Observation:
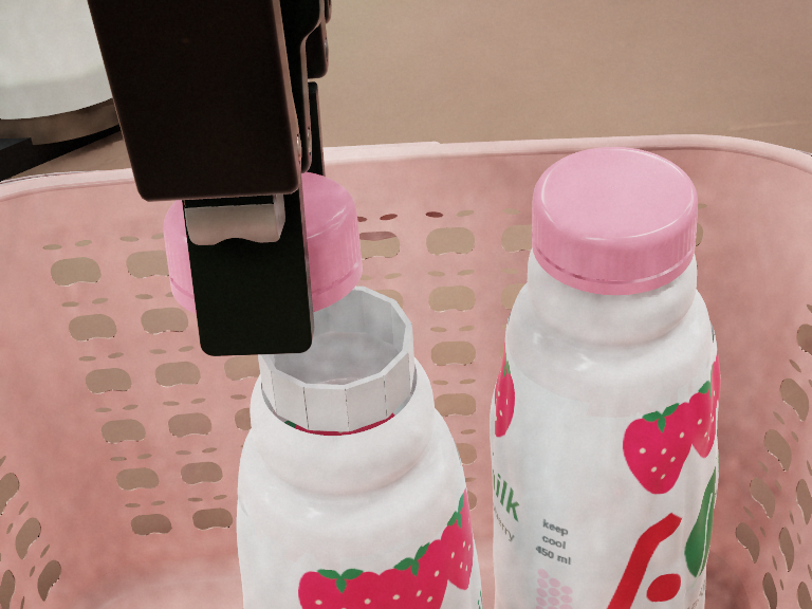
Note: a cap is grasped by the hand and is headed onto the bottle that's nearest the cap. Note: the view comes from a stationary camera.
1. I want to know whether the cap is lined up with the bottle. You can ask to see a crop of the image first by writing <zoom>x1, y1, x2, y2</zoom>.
<zoom>40, 150, 460, 570</zoom>
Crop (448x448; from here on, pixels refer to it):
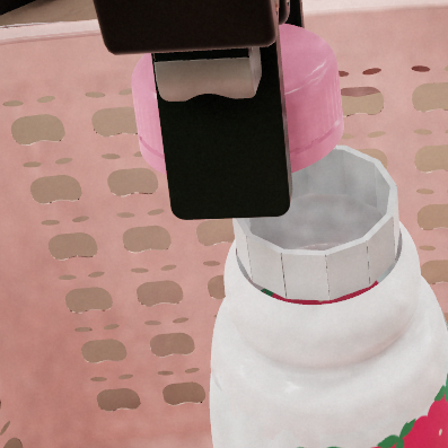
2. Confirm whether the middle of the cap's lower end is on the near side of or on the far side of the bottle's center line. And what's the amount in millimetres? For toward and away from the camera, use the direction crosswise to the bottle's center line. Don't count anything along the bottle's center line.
2.2 mm to the near side
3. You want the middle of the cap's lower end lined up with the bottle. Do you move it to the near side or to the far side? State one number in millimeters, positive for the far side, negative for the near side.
2.2
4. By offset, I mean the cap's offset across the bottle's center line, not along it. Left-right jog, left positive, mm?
-12.8 mm
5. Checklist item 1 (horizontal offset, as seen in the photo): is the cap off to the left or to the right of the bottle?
Left
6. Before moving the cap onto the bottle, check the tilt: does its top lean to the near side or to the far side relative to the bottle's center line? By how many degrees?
11.6° to the far side
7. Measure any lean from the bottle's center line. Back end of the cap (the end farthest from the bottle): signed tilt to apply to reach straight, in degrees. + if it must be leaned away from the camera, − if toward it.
-11.6°
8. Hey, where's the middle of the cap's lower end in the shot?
(242, 133)
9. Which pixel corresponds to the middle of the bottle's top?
(314, 197)
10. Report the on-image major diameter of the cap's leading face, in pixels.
204
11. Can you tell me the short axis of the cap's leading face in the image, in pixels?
94
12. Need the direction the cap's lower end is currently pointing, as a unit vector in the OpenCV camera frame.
[0.06, 0.87, 0.48]
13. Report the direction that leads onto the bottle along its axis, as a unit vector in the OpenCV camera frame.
[0.05, 0.76, 0.65]
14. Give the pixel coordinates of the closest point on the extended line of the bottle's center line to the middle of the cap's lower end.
(305, 119)
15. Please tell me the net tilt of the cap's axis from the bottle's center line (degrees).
11.6
